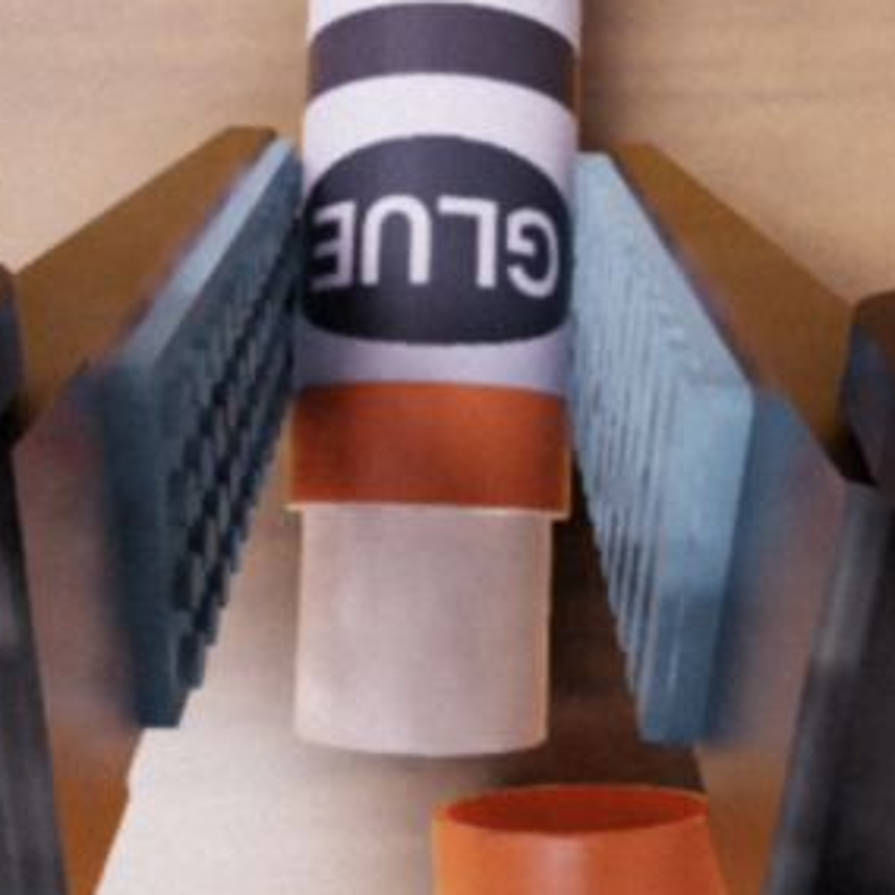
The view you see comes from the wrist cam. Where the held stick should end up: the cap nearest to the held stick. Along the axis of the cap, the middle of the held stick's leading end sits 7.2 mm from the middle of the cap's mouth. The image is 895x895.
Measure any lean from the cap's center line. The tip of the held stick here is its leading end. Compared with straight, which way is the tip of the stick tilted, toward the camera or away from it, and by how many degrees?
Away from the camera, 2°
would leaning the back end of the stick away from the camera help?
yes
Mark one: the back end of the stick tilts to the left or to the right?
right
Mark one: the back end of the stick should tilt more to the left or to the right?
left
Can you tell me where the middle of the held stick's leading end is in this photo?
(420, 732)
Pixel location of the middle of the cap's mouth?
(575, 807)
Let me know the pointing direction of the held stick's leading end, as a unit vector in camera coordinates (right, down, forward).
[-0.03, 0.99, -0.10]
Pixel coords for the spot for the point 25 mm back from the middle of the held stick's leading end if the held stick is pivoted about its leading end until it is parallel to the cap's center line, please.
(410, 460)
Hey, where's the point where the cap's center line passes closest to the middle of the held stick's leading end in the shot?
(570, 725)
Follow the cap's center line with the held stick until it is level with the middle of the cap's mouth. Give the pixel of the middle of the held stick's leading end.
(423, 814)
